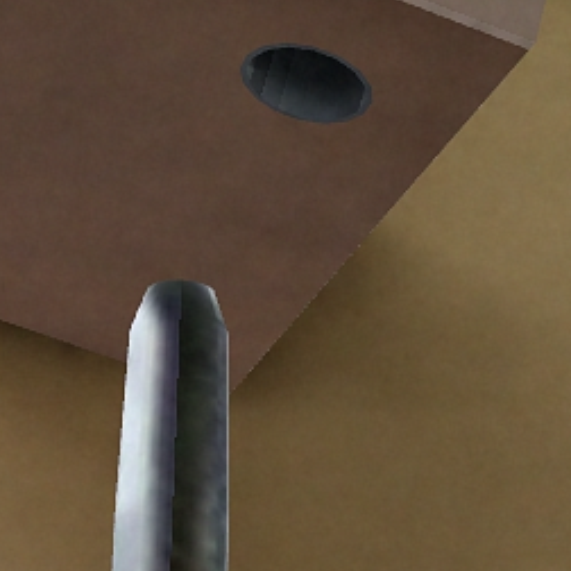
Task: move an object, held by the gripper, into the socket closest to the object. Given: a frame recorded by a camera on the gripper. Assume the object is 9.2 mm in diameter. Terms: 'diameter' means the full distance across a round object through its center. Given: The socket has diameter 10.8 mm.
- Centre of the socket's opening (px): [306, 84]
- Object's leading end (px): [180, 288]
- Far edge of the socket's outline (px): [295, 115]
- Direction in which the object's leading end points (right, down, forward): [0.03, -0.96, 0.29]
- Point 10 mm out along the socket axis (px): [278, 183]
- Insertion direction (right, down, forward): [0.26, -0.92, 0.27]
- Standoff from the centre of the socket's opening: 21 mm
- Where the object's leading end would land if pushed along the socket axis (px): [243, 78]
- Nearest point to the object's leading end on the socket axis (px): [245, 298]
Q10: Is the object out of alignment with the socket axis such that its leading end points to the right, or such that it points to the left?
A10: Left
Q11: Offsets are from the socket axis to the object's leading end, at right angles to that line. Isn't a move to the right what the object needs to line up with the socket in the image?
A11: Yes
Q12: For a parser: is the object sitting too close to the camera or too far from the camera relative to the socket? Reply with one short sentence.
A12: It is too far from the camera.
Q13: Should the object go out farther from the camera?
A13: No
